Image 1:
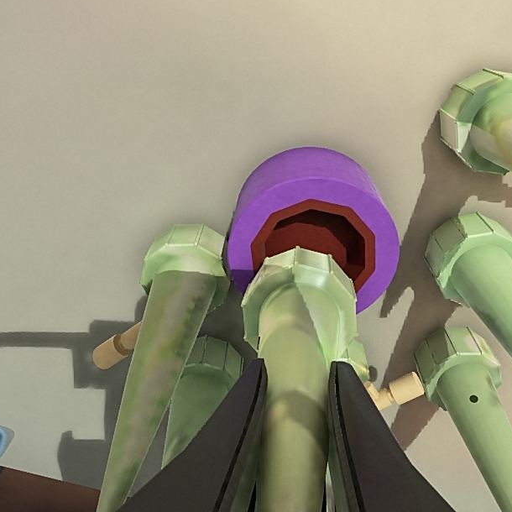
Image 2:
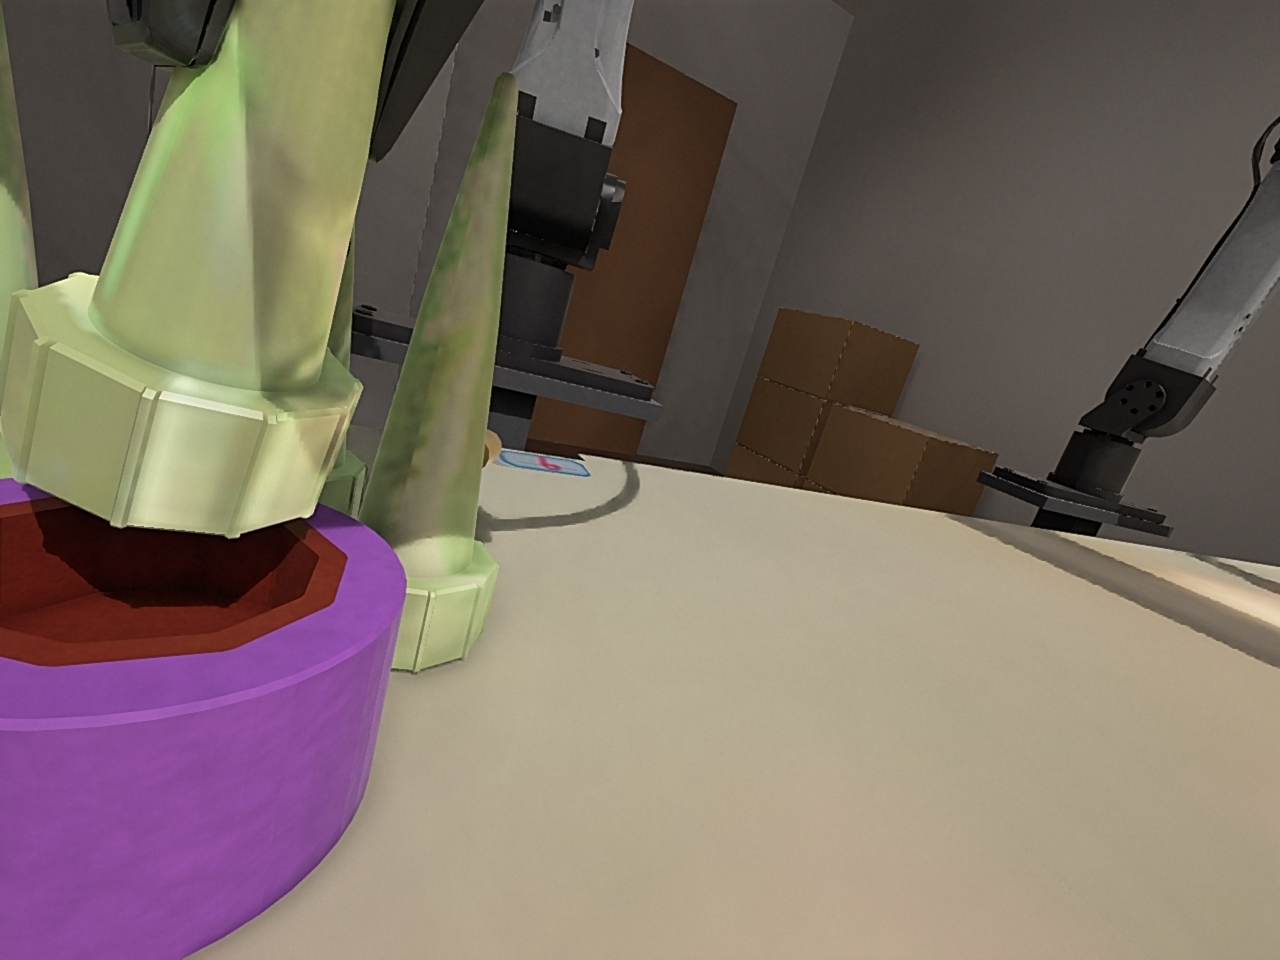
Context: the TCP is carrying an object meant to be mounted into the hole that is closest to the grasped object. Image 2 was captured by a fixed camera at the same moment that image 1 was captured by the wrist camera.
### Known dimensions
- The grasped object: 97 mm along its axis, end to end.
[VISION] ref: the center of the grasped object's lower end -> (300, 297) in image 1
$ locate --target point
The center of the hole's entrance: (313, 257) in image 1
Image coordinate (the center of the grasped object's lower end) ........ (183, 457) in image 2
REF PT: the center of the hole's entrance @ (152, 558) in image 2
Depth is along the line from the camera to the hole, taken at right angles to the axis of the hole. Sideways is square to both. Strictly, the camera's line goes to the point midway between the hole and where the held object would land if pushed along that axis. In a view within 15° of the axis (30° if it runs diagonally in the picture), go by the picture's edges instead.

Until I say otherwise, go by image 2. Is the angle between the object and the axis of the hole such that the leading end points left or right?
left

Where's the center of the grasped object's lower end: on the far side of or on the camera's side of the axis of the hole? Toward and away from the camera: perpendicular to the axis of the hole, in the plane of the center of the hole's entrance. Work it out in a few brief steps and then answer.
Image 2: leading end at (183, 457), hole at (152, 558)
Image 1: leading end at (300, 297), hole at (313, 257)
Let g be the gap along the axis, d the offset away from image 2's camera, and s the offset to the right in image 2
s ≈ 2.0 mm
In image 2 it looks 12.1 mm out along the axis: 0.89 g + 0.45 d - 0.01 s = 12.1
In image 1 it looks 11.3 mm out along the axis: 0.52 g + 0.79 d - 0.32 s = 11.3
Solving: g = 9.0 mm, d = 9.2 mm
Final answer: far side

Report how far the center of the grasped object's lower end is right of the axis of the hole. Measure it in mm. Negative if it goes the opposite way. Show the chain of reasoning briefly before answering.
Leading end at (183, 457), hole at (152, 558)
Gap along the axis ≈ 8.8 mm
Pushed straight in, it lands at (177, 523)
Its miss has a component of 21.6 px right
Scale that way ≈ 10.77 px/mm
Offset = 21.6 / 10.77 = 2.0 mm
Final answer: 2.0

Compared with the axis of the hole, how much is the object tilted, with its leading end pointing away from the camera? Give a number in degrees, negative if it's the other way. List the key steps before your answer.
If it were straight, the object would be seen about 71° from end-on
It's seen about 59° from end-on
Its rear end leans 71 - 59 = 12° towards the camera, so its leading end points away from the camera
Final answer: 12
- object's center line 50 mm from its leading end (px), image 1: (295, 399)
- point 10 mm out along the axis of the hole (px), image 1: (316, 275)
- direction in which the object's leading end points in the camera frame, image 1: [0.03, -0.16, 0.99]
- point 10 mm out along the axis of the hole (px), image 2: (159, 473)
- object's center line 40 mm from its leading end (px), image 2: (276, 122)
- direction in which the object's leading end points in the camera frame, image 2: [-0.48, 0.82, 0.33]
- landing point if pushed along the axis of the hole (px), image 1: (299, 281)
